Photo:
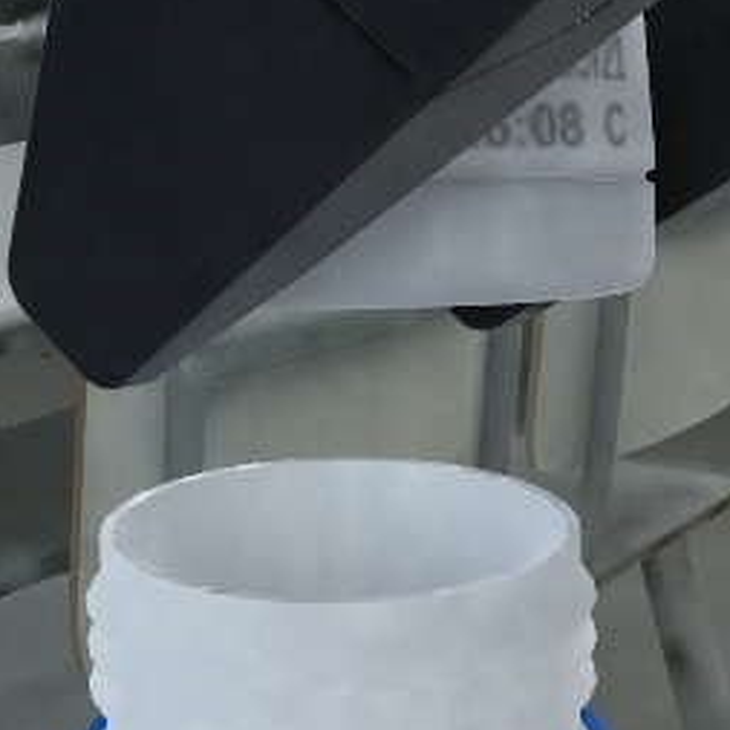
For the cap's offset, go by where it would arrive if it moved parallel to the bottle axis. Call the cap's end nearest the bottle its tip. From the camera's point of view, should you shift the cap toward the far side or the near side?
The near side

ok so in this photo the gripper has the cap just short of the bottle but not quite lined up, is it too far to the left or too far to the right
too far to the right

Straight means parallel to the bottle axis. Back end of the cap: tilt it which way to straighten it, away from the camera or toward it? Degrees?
Toward the camera, 9°

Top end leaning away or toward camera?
away

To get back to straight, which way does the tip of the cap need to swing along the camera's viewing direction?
Away from the camera
